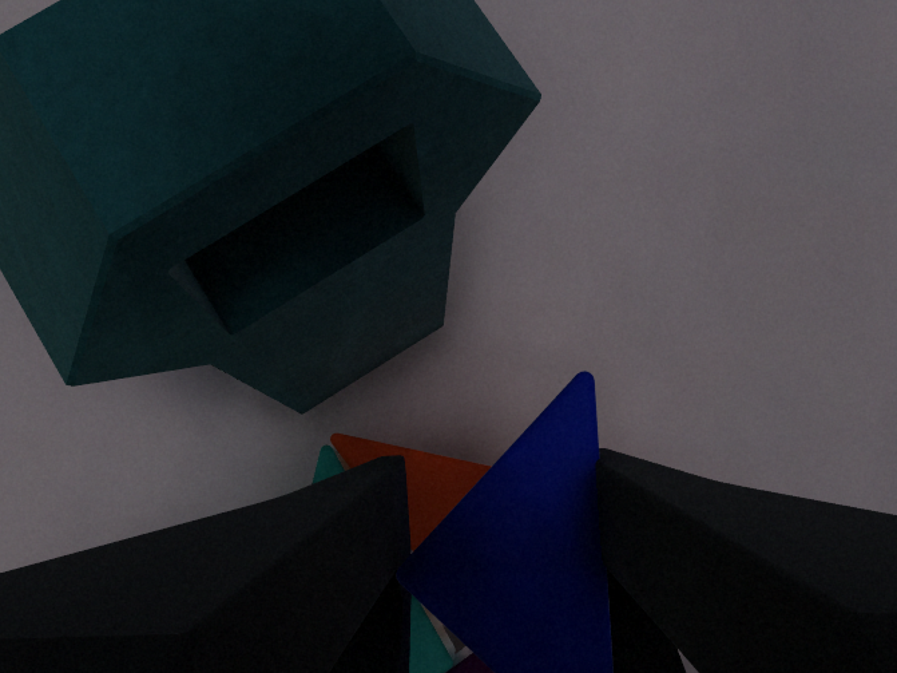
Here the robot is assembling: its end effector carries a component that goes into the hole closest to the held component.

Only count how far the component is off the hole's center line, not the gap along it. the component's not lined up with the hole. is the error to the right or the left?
to the right

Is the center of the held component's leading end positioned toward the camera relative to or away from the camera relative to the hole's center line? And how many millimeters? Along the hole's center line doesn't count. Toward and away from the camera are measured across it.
away, 2 mm

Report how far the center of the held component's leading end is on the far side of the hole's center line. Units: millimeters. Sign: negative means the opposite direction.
2

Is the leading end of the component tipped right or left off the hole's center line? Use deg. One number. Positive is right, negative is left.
-14

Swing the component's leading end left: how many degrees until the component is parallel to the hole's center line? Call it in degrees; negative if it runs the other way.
-14

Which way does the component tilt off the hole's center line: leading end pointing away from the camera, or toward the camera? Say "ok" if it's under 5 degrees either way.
ok

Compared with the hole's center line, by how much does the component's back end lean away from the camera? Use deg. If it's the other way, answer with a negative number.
-1

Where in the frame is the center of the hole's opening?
(312,240)

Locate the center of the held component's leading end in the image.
(489,484)

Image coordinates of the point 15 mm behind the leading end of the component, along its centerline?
(593,580)

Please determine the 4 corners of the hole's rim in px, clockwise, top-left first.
(166,271), (413,121), (425,216), (231,336)

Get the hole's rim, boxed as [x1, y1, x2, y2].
[166, 121, 425, 336]

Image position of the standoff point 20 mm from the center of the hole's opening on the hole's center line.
(406,387)

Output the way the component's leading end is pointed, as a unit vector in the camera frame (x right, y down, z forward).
[-0.73, -0.66, 0.19]

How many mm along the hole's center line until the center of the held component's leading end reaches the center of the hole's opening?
34 mm

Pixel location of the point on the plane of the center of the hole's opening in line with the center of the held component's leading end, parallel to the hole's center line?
(329,236)
